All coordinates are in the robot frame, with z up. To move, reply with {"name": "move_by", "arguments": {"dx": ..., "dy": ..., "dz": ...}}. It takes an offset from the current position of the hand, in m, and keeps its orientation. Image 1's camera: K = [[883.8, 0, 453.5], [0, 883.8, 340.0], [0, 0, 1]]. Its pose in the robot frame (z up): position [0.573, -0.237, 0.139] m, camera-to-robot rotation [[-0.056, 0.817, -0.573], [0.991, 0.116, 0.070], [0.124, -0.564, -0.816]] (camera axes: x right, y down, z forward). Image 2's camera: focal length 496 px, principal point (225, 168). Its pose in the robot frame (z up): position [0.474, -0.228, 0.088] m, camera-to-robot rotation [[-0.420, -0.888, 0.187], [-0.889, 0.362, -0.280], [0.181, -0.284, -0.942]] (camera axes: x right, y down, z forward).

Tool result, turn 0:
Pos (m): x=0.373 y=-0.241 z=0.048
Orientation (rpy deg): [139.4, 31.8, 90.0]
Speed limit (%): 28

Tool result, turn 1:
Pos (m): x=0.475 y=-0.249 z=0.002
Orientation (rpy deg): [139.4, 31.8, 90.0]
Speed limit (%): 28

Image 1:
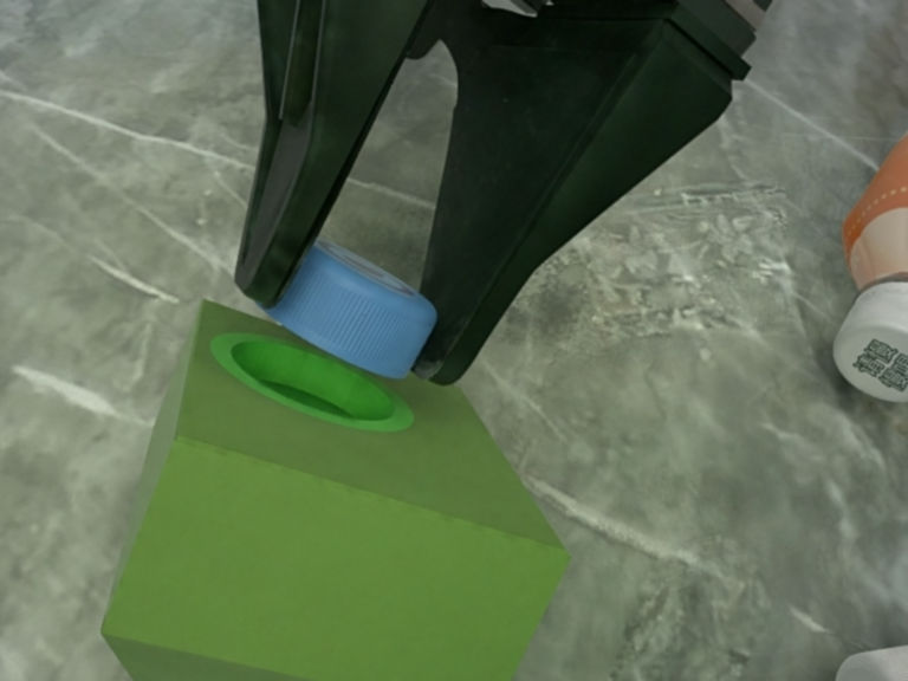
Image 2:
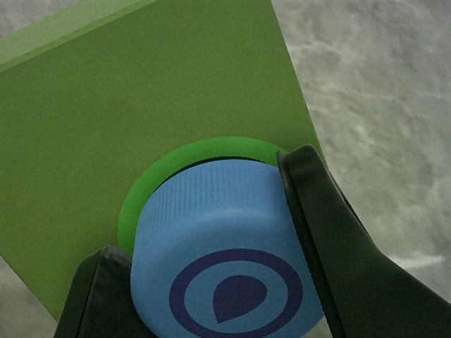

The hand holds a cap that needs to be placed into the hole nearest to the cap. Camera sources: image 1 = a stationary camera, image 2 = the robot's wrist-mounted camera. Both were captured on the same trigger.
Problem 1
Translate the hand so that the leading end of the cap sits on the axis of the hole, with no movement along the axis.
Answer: {"name": "move_by", "arguments": {"dx": -0.005, "dy": 0.001, "dz": -0.004}}
